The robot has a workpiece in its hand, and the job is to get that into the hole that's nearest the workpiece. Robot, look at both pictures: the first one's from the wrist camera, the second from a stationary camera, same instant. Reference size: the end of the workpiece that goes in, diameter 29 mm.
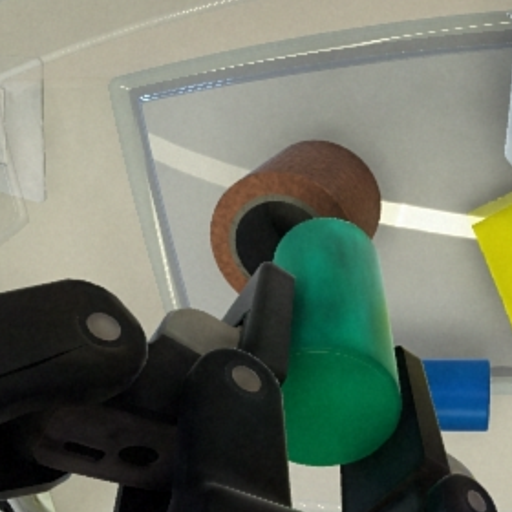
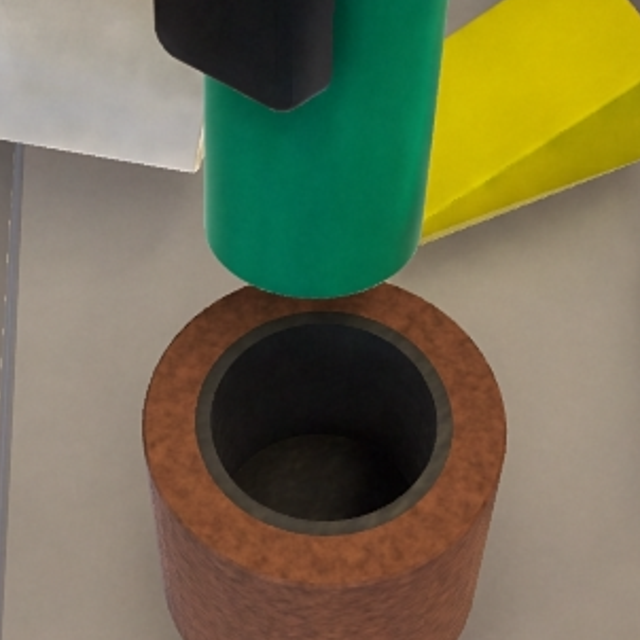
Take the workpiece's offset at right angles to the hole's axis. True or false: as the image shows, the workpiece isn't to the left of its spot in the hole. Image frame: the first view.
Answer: True

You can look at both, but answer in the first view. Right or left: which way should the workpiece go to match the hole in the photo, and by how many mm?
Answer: Left, 18.9 mm

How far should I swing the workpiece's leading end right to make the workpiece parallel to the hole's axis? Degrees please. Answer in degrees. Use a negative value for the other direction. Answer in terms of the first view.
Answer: 14

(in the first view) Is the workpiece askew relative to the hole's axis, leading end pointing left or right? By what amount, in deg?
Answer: Left, 14°

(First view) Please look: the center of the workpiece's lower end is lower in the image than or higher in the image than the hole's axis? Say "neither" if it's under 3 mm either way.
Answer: Higher

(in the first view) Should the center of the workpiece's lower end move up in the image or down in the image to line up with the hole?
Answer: Down
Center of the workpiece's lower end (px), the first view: (326, 266)
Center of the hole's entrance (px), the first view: (280, 247)
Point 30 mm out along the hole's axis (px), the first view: (244, 291)
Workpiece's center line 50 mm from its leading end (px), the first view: (325, 378)
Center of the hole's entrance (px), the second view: (323, 418)
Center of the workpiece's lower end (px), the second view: (312, 230)
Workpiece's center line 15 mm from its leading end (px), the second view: (316, 139)
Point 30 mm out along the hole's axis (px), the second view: (327, 293)
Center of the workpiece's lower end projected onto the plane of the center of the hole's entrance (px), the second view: (311, 300)
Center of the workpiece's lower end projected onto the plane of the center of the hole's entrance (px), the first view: (340, 242)
